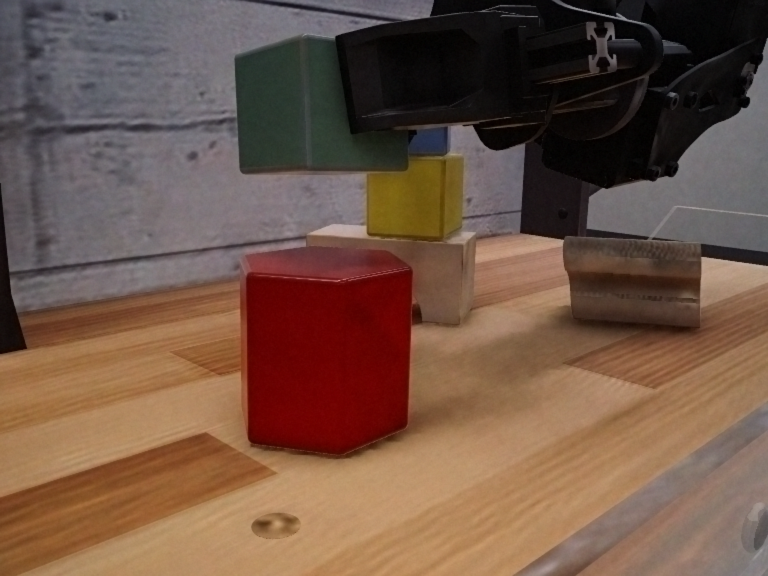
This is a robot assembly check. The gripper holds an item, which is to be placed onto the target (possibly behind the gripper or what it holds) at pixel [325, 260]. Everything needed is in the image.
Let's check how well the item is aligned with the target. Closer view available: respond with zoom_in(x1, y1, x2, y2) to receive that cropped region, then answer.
zoom_in(130, 0, 540, 410)
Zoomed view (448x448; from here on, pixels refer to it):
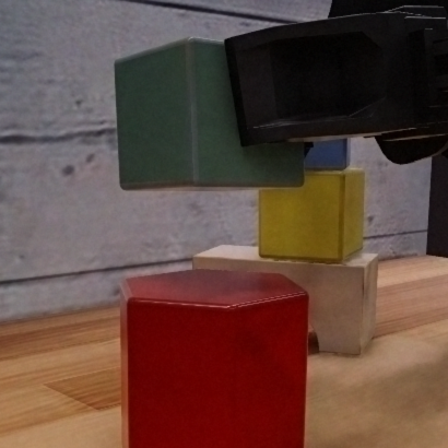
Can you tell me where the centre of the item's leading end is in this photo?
(211, 189)
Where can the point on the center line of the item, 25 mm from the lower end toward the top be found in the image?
(208, 70)
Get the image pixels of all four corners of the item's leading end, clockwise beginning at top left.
(117, 191), (193, 187), (307, 187), (225, 191)
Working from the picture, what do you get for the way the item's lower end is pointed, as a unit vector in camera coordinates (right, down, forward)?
[0.01, 0.99, 0.13]
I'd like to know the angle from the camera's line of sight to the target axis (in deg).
79°
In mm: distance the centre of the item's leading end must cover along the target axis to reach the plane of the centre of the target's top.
19.8 mm
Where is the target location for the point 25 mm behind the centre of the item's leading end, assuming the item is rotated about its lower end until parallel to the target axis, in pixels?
(211, 68)
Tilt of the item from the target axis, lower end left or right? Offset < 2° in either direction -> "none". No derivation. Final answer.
none
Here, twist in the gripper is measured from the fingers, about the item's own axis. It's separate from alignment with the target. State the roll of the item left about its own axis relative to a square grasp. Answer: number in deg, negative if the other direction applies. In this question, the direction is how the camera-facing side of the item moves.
0
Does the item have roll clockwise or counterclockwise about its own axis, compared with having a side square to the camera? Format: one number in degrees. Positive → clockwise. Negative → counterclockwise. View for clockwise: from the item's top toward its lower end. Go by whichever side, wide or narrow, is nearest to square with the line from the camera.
-35
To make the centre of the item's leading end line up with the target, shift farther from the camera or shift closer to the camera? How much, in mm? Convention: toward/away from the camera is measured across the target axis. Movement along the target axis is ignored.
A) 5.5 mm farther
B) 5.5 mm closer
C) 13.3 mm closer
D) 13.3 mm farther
B
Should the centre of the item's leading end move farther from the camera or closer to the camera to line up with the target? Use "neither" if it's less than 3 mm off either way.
Closer
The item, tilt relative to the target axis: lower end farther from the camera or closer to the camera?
Closer
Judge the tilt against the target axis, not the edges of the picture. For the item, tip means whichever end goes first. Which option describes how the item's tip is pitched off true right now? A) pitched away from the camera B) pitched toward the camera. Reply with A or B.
B
